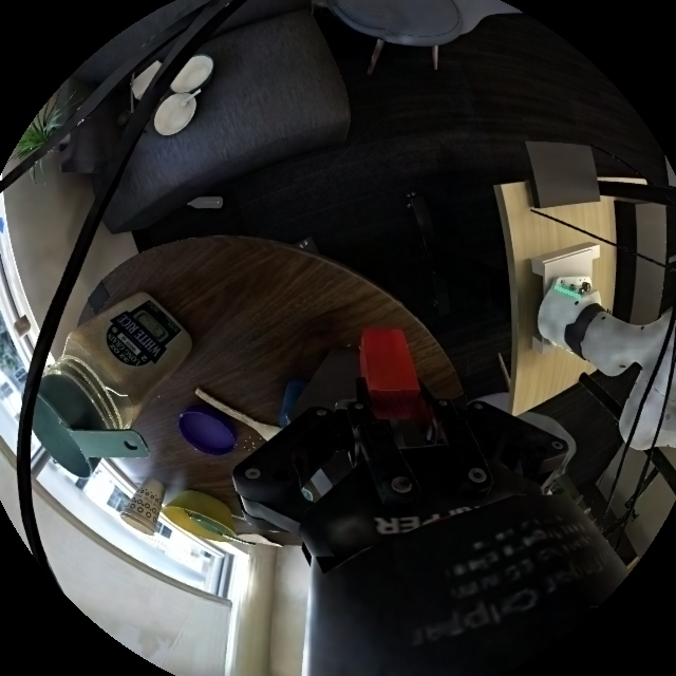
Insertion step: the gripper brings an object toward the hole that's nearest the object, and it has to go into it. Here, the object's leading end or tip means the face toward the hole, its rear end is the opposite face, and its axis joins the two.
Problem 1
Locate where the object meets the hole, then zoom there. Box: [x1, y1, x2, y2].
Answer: [340, 320, 510, 490]
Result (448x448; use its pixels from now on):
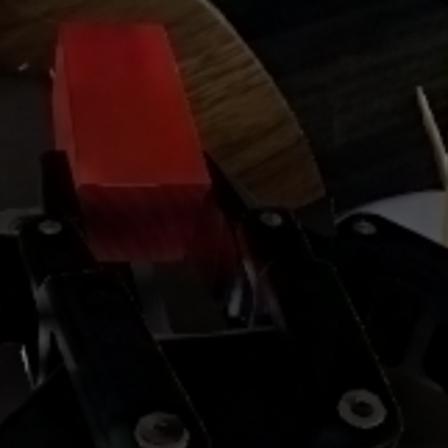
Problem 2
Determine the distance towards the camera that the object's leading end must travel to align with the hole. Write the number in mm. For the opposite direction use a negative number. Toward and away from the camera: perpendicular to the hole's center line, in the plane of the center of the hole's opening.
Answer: 5.5
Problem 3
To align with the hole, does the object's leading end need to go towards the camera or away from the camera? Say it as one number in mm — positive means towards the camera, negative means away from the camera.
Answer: 5.5
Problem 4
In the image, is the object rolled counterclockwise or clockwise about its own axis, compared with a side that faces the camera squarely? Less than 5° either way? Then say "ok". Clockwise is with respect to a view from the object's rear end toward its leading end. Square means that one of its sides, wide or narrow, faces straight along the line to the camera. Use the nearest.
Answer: counterclockwise
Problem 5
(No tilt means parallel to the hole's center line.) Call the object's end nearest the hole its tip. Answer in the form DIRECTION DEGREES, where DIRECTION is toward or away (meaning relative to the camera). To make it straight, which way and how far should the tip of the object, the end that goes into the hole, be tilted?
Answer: toward 12
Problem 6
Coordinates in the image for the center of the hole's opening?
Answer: [96, 257]
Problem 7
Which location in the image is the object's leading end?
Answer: [111, 172]
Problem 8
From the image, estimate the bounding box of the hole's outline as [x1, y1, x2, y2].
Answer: [34, 190, 172, 340]
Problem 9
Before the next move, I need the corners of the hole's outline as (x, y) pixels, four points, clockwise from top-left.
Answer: [34, 190], [130, 191], [172, 336], [51, 340]
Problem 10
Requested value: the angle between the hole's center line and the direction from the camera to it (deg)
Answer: 48°
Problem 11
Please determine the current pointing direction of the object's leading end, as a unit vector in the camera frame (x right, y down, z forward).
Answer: [-0.02, 0.79, 0.61]
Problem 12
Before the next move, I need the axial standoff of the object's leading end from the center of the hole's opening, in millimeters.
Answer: 26.6 mm
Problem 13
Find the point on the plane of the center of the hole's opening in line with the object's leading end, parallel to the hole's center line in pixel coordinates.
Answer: [97, 244]
